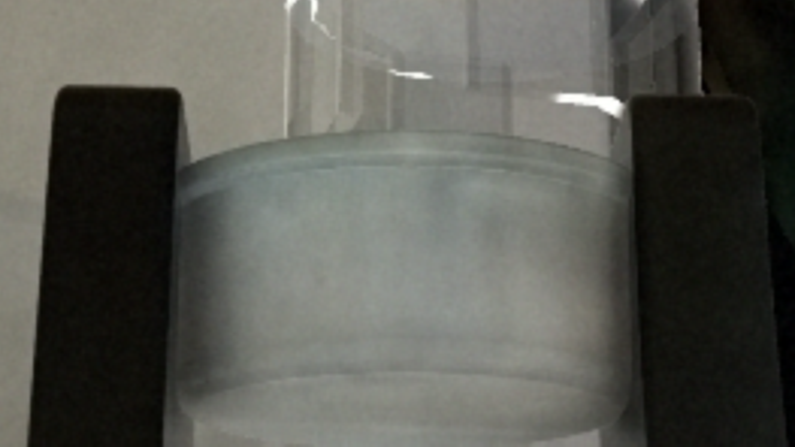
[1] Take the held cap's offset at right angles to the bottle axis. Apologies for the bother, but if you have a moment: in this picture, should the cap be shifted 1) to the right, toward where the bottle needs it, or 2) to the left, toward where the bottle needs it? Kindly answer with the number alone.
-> 1
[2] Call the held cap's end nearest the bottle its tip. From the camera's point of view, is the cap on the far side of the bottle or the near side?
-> The near side
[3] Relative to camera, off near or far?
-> Near
